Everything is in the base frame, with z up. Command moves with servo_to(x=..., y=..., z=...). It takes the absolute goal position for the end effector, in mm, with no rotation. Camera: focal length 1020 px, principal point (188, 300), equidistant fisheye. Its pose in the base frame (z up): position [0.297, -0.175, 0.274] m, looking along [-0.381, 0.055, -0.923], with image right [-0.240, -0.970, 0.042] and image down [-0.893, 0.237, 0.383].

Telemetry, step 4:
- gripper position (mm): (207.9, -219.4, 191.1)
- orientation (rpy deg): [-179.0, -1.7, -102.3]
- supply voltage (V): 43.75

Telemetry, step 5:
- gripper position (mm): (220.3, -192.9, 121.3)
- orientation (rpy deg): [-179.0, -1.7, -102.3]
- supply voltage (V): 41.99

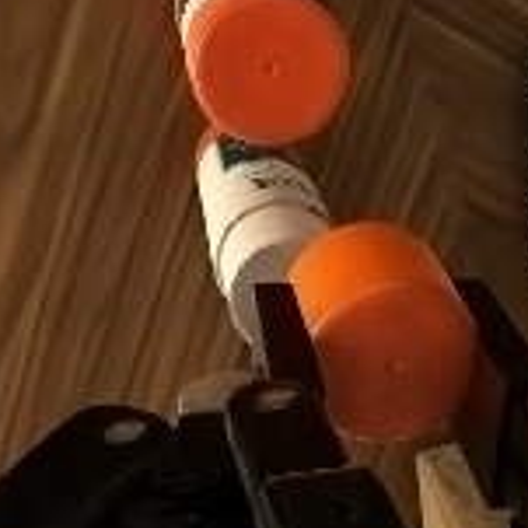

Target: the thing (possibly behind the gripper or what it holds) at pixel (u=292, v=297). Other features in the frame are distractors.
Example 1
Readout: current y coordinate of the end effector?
-192.9 mm
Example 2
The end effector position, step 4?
(207.9, -219.4, 191.1)
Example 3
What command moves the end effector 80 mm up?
servo_to(x=220.3, y=-192.9, z=201.3)
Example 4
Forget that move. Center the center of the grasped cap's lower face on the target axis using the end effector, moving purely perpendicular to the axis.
servo_to(x=215.0, y=-182.0, z=121.3)
